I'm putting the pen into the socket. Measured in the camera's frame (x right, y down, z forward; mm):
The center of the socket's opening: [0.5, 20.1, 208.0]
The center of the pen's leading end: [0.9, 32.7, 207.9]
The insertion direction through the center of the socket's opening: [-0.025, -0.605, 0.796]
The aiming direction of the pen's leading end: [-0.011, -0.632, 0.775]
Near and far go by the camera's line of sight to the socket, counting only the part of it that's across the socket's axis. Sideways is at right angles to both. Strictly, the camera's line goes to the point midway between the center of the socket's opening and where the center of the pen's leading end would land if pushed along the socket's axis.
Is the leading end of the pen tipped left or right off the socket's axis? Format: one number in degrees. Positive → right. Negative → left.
1
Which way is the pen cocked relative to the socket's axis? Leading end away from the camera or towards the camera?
towards
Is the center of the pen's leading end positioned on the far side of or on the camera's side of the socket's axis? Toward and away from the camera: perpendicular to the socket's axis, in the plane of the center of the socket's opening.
far side
